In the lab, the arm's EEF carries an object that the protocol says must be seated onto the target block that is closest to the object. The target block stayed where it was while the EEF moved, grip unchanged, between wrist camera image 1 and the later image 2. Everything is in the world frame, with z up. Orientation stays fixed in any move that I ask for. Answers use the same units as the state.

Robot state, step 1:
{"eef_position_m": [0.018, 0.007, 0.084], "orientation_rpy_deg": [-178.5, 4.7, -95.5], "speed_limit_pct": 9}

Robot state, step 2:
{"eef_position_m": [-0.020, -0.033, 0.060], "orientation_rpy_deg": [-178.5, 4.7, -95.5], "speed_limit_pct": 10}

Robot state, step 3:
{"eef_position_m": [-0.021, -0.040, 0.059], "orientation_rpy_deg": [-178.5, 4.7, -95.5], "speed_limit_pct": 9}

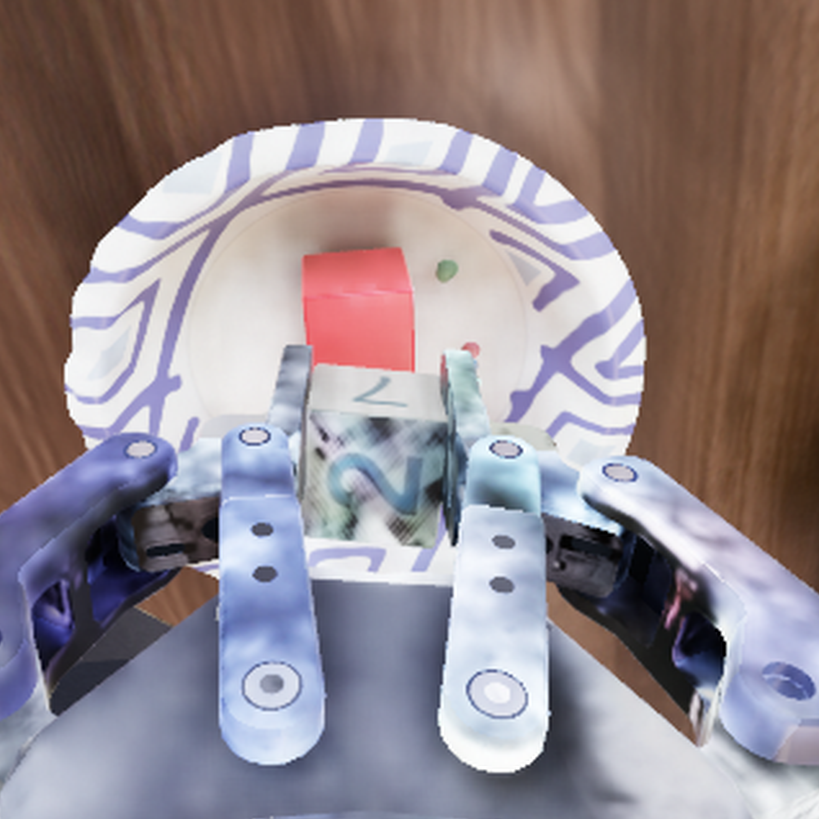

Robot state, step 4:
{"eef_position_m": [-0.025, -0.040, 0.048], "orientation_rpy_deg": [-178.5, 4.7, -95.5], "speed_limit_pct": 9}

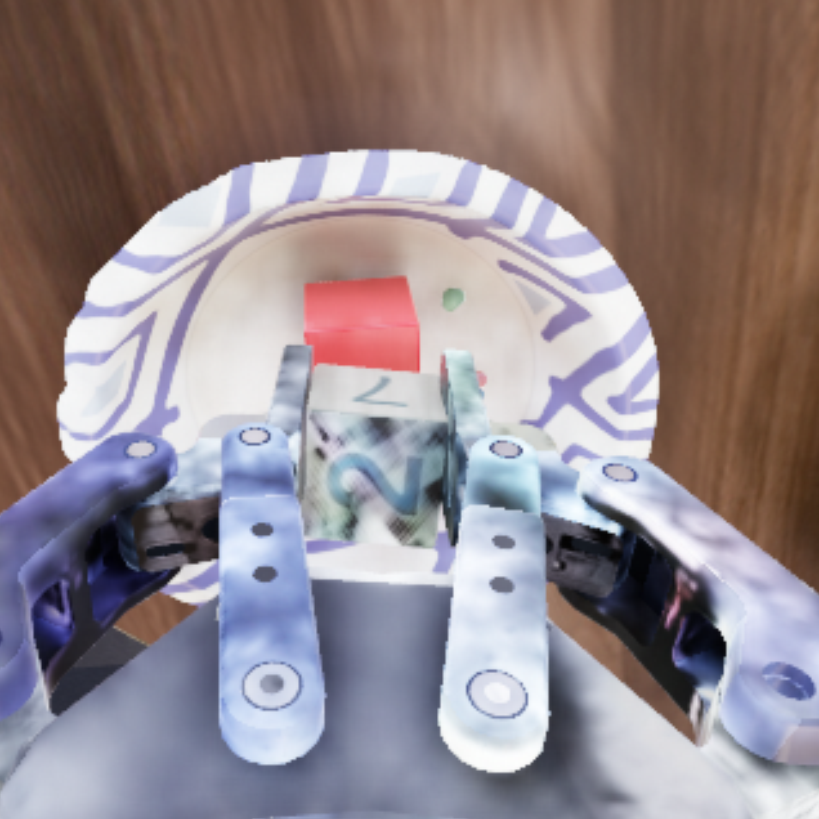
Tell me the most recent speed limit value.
9%
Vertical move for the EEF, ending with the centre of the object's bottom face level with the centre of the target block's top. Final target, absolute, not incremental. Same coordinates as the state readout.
[-0.025, -0.040, 0.036]
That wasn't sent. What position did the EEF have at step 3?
[-0.021, -0.040, 0.059]
